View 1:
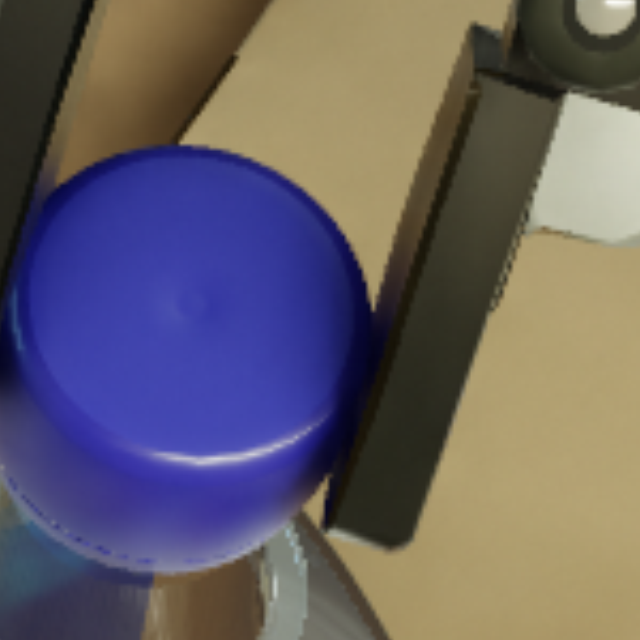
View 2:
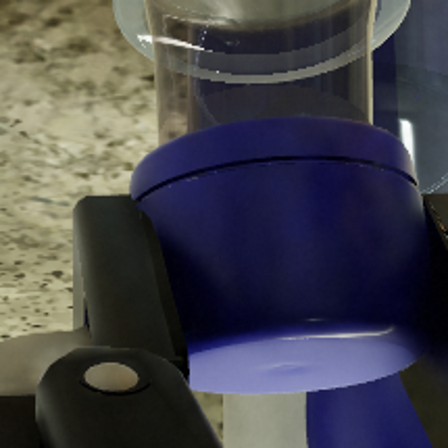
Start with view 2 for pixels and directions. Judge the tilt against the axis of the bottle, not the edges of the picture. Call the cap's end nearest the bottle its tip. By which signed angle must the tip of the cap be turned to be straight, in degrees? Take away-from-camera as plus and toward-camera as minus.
+10°
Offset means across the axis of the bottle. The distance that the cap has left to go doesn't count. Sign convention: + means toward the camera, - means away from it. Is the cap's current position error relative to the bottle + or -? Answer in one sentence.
The error is +.
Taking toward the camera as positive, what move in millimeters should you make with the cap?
-2.7 mm
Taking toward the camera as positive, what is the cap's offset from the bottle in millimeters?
2.7 mm
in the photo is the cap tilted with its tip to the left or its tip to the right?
left
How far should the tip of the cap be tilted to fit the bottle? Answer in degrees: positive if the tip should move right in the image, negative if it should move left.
+3°
